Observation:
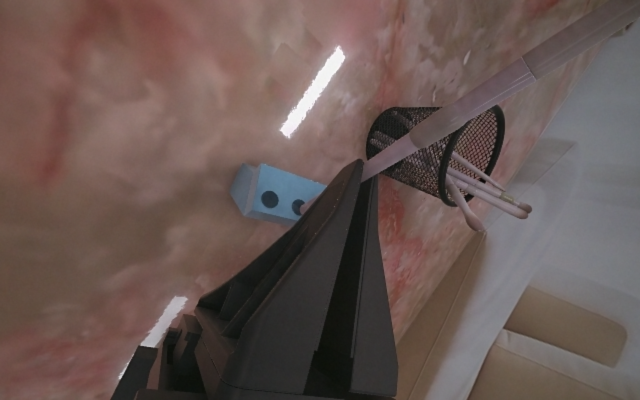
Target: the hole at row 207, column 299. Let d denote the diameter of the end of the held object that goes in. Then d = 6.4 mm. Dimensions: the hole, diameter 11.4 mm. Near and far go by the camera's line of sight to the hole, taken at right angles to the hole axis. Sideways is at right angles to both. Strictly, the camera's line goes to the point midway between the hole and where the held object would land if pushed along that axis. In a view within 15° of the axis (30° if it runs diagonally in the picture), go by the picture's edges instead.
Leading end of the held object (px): (302, 211)
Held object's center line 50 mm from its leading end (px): (358, 175)
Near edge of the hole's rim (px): (292, 210)
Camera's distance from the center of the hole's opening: 15.1 cm
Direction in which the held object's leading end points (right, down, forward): [-0.56, 0.35, 0.75]
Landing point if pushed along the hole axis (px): (293, 215)

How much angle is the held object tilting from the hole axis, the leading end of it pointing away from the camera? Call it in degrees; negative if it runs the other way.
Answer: -4.8

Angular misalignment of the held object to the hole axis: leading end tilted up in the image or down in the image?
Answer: Down

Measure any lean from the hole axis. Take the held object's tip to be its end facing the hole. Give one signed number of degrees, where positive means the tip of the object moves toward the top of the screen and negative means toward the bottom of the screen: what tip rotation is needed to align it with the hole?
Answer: 4.4

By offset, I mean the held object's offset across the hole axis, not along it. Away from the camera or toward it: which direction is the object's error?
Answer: Toward the camera.

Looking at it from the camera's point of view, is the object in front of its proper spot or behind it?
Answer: front
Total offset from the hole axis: 8 mm
